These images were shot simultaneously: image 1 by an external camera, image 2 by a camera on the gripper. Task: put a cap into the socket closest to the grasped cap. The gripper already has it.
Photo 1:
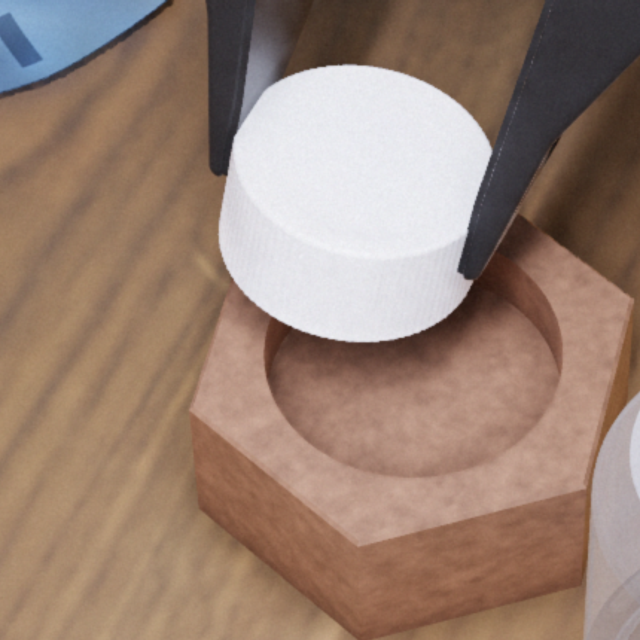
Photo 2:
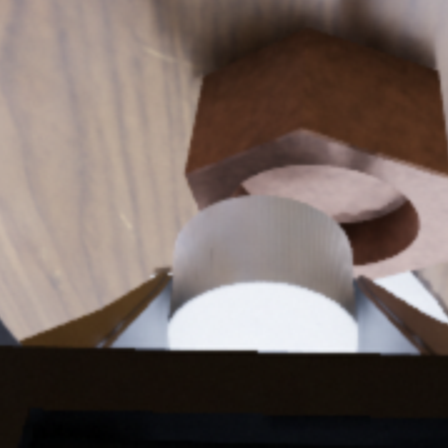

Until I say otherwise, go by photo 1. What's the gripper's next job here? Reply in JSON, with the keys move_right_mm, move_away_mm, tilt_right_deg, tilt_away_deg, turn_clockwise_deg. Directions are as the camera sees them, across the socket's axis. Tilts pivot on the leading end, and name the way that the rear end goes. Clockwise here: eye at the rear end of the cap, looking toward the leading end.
{"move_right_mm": 8.9, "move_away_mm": -10.4, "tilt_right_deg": -9, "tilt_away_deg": -7, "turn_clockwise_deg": 0}
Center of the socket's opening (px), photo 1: (413, 351)
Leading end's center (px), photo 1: (348, 244)
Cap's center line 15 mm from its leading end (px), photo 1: (362, 171)
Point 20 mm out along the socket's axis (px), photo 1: (412, 270)
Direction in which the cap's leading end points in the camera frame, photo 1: [-0.12, 0.65, 0.75]
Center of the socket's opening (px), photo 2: (322, 219)
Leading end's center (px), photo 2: (262, 256)
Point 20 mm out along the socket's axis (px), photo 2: (319, 317)
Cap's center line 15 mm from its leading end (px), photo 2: (262, 330)
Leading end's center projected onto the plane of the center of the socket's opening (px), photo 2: (267, 199)
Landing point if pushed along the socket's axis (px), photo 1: (349, 293)

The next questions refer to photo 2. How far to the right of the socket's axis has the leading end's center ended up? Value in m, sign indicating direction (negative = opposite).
-0.012

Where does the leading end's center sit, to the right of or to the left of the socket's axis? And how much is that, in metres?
Left, 0.012 m
